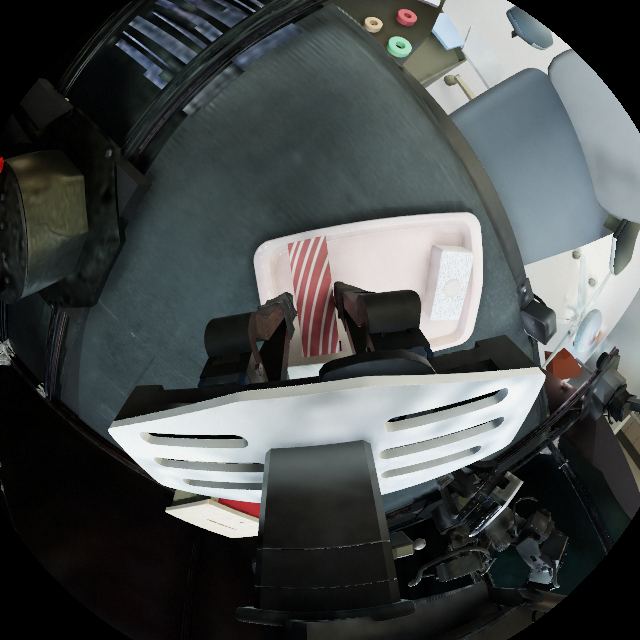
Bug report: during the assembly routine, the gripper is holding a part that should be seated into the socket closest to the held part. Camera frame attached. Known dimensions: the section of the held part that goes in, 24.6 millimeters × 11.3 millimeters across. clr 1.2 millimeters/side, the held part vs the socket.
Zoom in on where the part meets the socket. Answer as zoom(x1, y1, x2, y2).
zoom(210, 210, 430, 430)
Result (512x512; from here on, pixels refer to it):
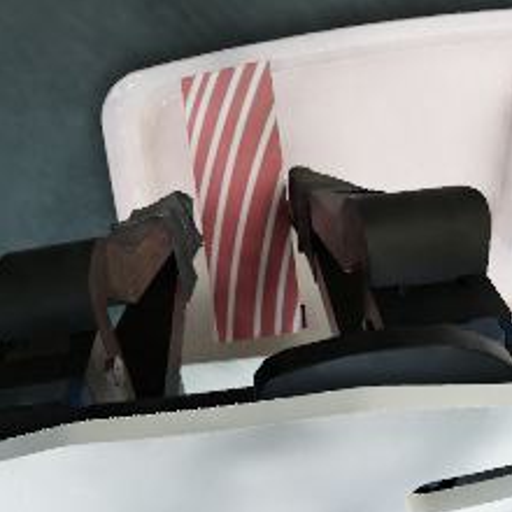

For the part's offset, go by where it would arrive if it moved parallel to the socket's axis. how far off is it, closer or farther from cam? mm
closer, 14 mm

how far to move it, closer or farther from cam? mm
farther, 14 mm

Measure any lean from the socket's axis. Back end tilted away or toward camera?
away

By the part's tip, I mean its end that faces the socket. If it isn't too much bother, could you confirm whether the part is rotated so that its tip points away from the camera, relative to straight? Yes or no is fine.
No

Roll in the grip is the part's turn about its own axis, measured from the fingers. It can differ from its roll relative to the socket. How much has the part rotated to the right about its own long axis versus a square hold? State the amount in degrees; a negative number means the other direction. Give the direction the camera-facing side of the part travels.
1.4

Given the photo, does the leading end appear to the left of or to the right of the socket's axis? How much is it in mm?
Left, 2 mm

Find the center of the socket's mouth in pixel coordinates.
[265, 320]

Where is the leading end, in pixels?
[260, 331]

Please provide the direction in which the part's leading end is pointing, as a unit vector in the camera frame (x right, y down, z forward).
[0.14, 0.97, 0.20]

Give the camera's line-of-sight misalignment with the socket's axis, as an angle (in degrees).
55.2°

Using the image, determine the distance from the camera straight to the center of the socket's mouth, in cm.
19.1 cm

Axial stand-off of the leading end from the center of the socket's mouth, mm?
6 mm

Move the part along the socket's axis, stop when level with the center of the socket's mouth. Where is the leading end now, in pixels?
[263, 348]

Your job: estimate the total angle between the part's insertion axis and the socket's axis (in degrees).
16.7°
